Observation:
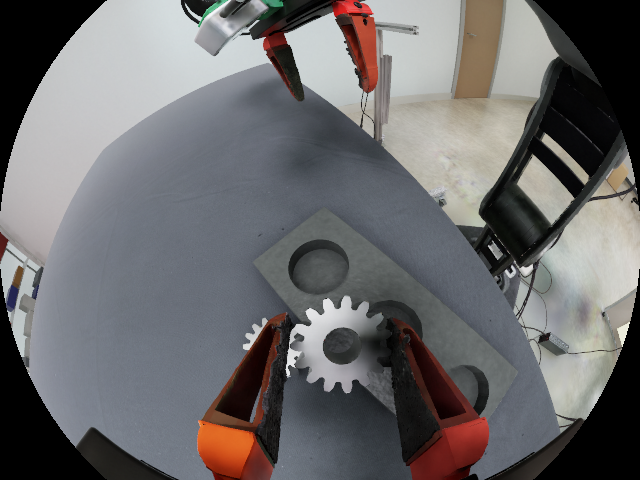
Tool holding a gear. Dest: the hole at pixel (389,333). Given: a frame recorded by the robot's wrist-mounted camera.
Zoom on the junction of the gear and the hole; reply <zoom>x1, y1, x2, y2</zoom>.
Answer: <zoom>240, 200, 490, 450</zoom>
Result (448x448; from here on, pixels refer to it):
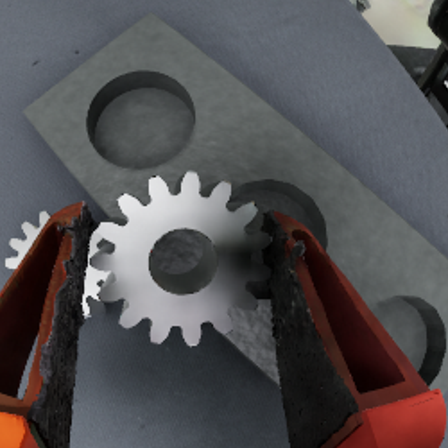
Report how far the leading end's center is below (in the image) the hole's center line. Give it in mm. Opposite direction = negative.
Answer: 5
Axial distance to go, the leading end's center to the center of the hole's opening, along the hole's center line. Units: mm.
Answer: Can't tell exactly when looking along the axis: probably 21 to 37 mm. A side view would settle it.
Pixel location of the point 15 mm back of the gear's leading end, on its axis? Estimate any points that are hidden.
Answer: (180,256)
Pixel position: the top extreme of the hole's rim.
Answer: (261,179)
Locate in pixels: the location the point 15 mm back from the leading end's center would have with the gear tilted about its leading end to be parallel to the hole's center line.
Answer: (173,241)
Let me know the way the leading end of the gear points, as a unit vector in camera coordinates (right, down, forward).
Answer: [0.02, 0.32, 0.95]
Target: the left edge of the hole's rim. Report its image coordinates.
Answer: (205,243)
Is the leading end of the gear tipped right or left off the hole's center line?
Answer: left
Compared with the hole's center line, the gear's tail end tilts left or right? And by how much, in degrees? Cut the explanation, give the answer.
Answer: 6° right
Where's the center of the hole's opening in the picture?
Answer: (267,238)
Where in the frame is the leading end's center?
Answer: (176,248)
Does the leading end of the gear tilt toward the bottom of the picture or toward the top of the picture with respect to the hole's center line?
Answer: up
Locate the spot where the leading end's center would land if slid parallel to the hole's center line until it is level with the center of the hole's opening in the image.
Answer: (180,257)
